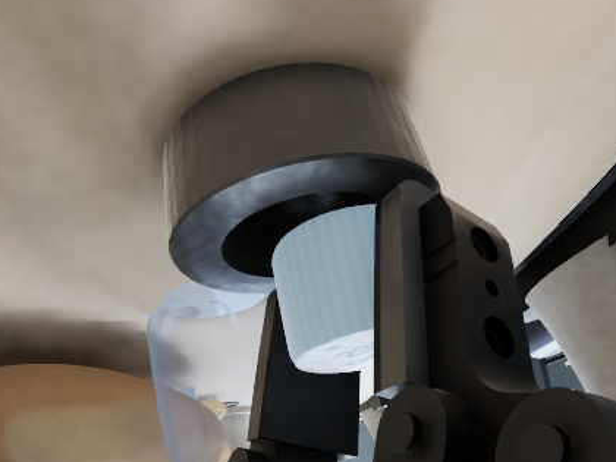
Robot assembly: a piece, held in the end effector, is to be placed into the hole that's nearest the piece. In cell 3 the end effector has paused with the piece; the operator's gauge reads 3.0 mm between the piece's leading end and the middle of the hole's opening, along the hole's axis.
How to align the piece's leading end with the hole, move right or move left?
left

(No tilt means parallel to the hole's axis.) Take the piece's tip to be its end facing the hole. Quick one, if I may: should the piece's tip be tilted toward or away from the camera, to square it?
Toward

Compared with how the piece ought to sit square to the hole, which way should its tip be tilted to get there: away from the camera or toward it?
Toward it

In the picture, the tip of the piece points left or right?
right

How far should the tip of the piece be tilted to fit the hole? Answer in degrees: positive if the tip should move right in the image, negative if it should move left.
-3.2°

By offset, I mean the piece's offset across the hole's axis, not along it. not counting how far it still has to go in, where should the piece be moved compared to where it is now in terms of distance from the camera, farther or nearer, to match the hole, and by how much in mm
nearer, 2 mm
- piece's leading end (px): (353, 247)
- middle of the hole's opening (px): (309, 240)
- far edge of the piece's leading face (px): (358, 278)
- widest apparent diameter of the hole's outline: 178 px
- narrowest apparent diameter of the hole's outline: 78 px
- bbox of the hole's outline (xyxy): [221, 191, 395, 277]
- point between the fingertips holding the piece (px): (367, 282)
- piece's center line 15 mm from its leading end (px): (369, 315)
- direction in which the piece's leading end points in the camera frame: [-0.23, -0.82, 0.52]
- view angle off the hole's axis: 64.8°
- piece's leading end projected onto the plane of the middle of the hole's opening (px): (349, 234)
